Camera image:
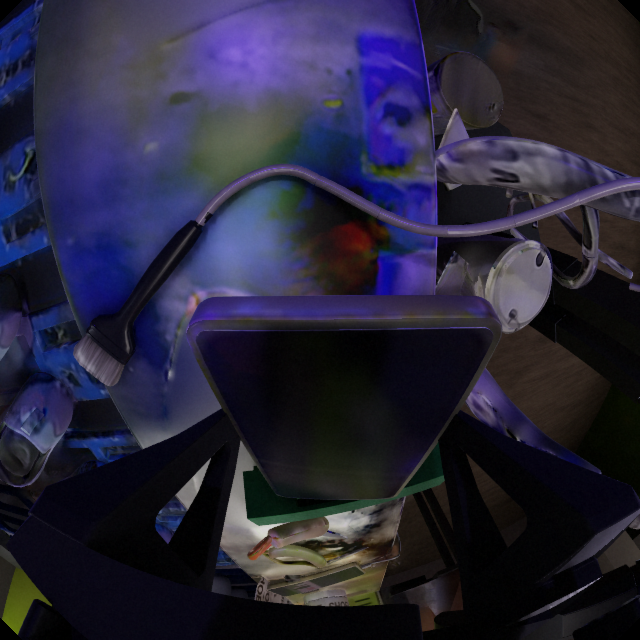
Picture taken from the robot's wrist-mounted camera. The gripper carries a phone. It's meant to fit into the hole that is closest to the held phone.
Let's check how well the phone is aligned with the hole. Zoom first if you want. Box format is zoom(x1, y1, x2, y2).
zoom(120, 230, 490, 600)
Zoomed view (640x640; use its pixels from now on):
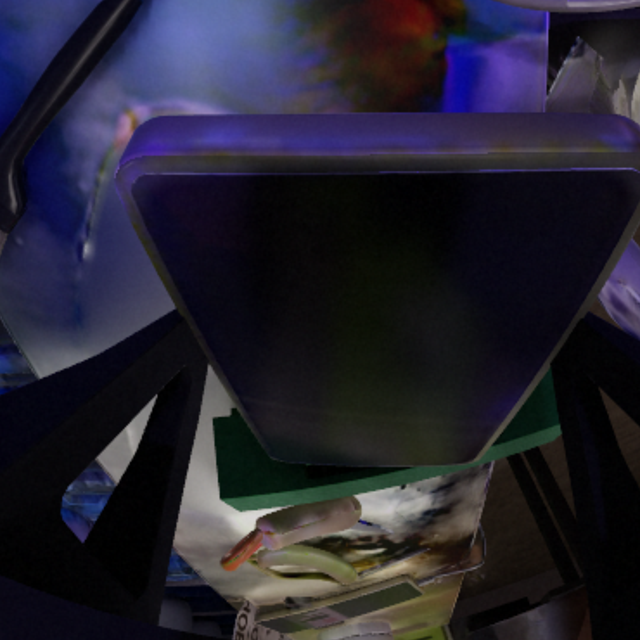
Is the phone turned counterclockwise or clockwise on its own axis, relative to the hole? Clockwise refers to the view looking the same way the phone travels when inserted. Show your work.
Across its leading end, its midline runs from [283, 451] to [464, 454]
Matched to the hole, that would run from [283, 471] to [461, 435]
So it's rolled about 14° clockwise
Final answer: clockwise
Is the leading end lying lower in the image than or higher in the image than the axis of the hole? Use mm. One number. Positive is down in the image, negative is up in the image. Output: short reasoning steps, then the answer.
Leading end at [374, 456], hole at [405, 448]
Gap along the axis ≈ 0.1 mm
Pushed straight in, it lands at [374, 456]
Its miss has a component of 6.7 px down in the image
Scale that way ≈ 2.4 px/mm
Offset = 6.7 / 2.4 = 2.8 mm
Final answer: 2.8
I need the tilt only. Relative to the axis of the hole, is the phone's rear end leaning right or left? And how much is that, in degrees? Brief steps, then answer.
Leading end at [374, 456]
50 mm back along its center line: [377, 417]
If it were straight, that would be at [374, 418]
The difference has a component of 2.3 px right
At about 3.35 px/mm, that's 2.3 / 3.35 = 0.7 mm
Its rear end leans asin(0.7 / 50) = 1° that way, so its leading end points left
Final answer: 1° right
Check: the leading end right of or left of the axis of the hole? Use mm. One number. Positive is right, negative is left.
-12.0
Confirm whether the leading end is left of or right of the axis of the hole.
left
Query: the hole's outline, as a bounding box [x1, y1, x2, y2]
[301, 411, 505, 480]
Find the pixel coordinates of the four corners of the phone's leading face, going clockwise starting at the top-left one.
[284, 440], [464, 443], [465, 465], [282, 463]
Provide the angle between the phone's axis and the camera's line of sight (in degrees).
14
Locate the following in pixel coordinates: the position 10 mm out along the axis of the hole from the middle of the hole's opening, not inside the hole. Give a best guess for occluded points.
[406, 441]
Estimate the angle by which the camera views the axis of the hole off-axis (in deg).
15
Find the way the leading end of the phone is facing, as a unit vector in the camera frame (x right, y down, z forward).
[0.03, 0.73, 0.68]
